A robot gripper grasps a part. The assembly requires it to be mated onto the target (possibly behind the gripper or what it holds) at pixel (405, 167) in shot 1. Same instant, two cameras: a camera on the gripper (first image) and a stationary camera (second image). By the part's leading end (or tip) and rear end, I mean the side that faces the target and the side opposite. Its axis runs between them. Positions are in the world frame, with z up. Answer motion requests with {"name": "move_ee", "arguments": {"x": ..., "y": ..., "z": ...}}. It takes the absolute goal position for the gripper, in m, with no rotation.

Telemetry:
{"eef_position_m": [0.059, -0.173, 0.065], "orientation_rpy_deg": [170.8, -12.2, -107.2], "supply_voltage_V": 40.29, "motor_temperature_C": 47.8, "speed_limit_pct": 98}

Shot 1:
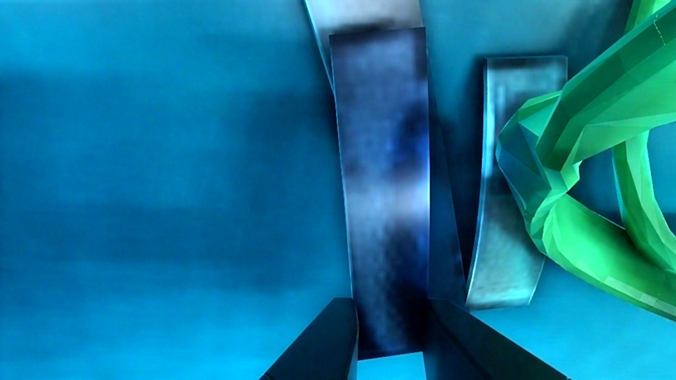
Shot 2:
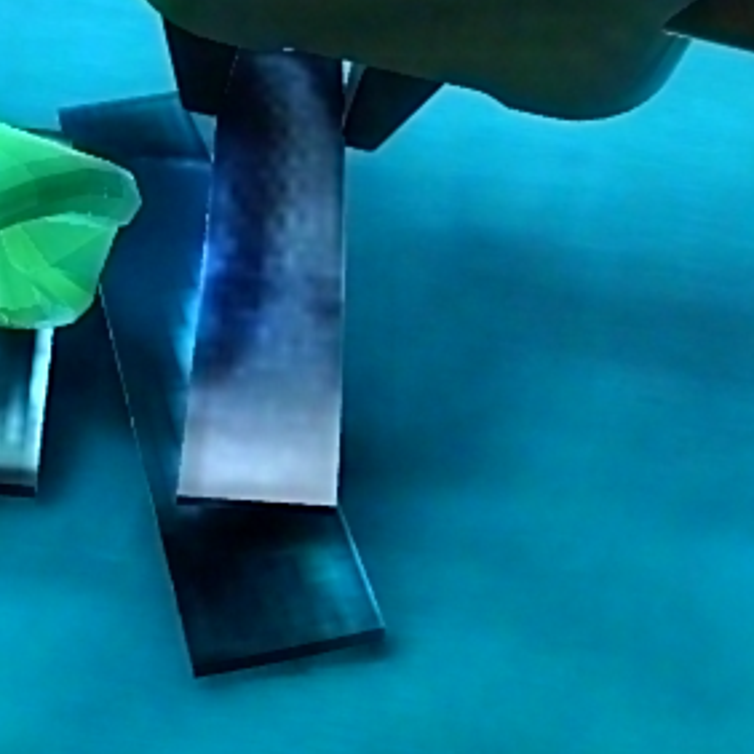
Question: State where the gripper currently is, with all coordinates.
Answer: [0.059, -0.173, 0.065]
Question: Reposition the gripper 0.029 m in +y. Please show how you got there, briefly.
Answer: Now at [0.059, -0.173, 0.065]
Move by [0.000, 0.029, 0.000]
x: 0.059 + 0.000 = 0.059
y: -0.173 + 0.029 = -0.144
z: 0.065 + 0.000 = 0.065
Answer: {"name": "move_ee", "arguments": {"x": 0.059, "y": -0.144, "z": 0.065}}
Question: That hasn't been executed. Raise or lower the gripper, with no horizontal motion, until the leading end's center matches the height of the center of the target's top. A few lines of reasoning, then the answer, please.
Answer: Now at [0.059, -0.173, 0.065]
Move by [0.000, 0.000, -0.010]
x: 0.059 + 0.000 = 0.059
y: -0.173 + 0.000 = -0.173
z: 0.065 - 0.010 = 0.055
Answer: {"name": "move_ee", "arguments": {"x": 0.059, "y": -0.173, "z": 0.055}}
